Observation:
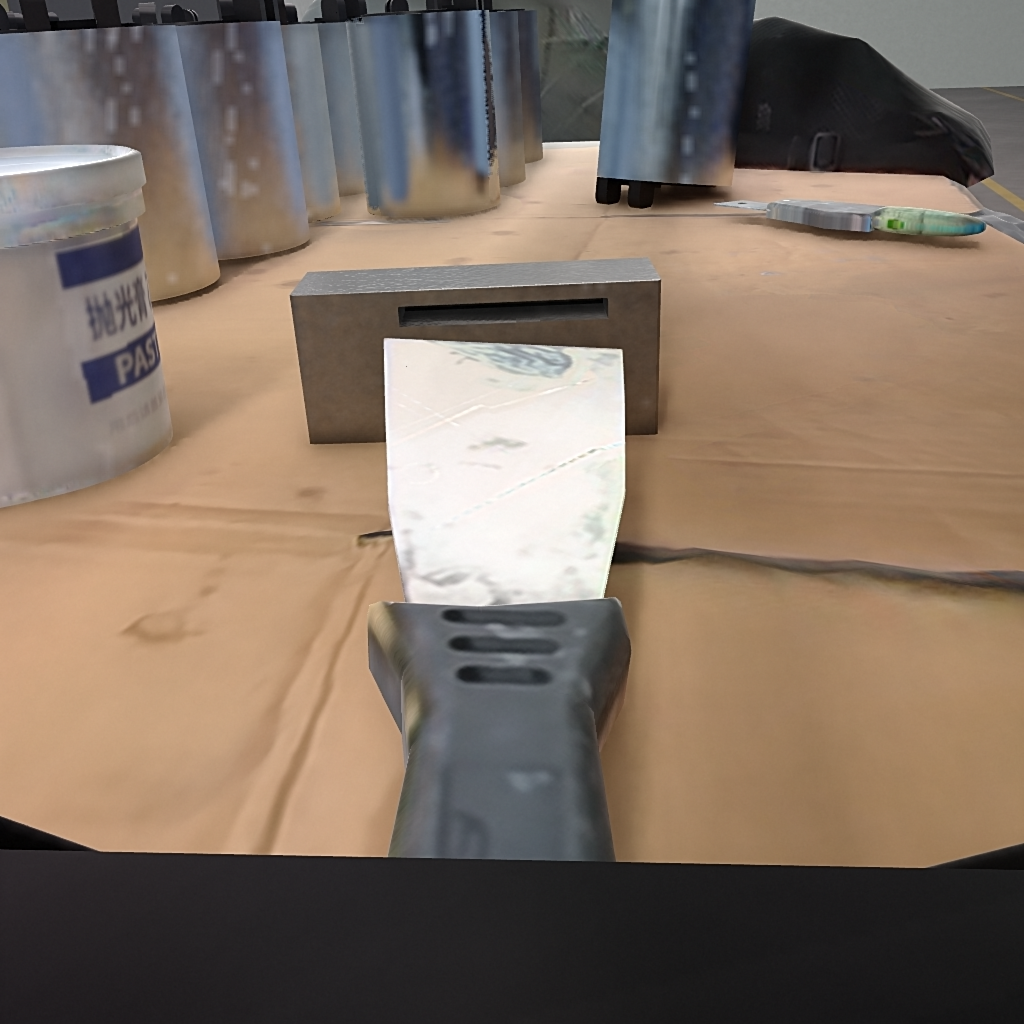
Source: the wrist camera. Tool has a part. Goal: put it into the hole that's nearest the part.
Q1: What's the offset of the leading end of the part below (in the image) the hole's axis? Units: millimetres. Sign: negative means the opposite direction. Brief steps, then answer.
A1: Leading end at (503, 345), hole at (503, 312)
Gap along the axis ≈ 52.8 mm
Pushed straight in, it lands at (503, 286)
Its miss has a component of 26.2 px up in the image
Scale that way ≈ 3.81 px/mm
Offset = 26.2 / 3.81 = 6.9 mm
Answer: -6.9
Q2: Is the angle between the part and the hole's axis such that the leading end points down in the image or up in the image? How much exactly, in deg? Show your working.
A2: Leading end at (503, 345)
50 mm back along its center line: (502, 462)
If it were straight, that would be at (502, 432)
The difference has a component of 30.7 px down in the image
At about 5.48 px/mm, that's 30.7 / 5.48 = 5.6 mm
Its tail end leans asin(5.6 / 50) = 6° that way, so its leading end points up in the image
Answer: up, 6 degrees
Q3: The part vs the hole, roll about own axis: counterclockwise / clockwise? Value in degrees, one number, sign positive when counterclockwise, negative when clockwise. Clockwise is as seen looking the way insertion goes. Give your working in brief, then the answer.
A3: Across its leading end, its midline runs from (383, 340) to (622, 351)
Matched to the hole, that would run from (384, 350) to (622, 341)
So it's rolled about 5° clockwise
Answer: -5
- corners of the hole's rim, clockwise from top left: (397, 306), (608, 297), (608, 318), (399, 327)
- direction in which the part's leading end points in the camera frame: [0.00, -0.54, 0.84]
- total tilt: 6 degrees
